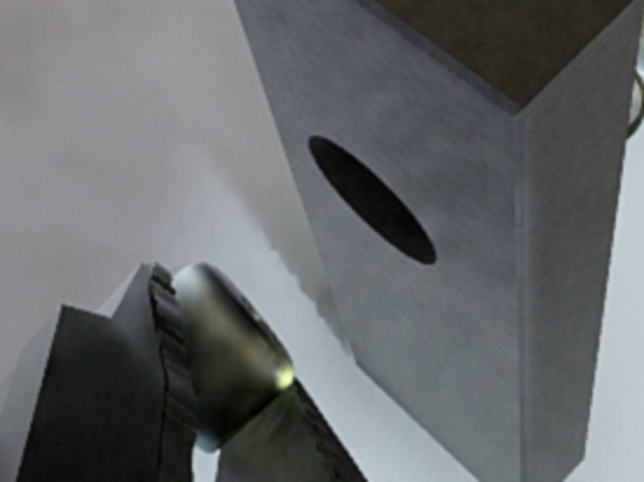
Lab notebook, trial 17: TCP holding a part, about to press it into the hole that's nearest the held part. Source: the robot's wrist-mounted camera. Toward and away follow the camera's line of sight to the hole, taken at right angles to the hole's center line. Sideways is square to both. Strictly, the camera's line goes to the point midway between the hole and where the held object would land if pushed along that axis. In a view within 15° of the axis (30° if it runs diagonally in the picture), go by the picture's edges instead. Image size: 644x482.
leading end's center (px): [253, 311]
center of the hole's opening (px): [370, 200]
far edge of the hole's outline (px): [356, 213]
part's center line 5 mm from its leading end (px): [213, 345]
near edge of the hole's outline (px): [386, 184]
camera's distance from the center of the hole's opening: 13.4 cm
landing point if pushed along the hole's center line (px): [375, 194]
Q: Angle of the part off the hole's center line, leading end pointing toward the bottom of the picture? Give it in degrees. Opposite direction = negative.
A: 4.0
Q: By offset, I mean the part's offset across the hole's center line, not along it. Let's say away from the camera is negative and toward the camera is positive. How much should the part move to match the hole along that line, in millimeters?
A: -3 mm
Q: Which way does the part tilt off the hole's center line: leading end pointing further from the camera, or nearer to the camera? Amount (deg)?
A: nearer, 10.9°
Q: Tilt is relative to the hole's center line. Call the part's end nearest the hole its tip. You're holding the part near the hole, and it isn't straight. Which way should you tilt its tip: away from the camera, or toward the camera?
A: away
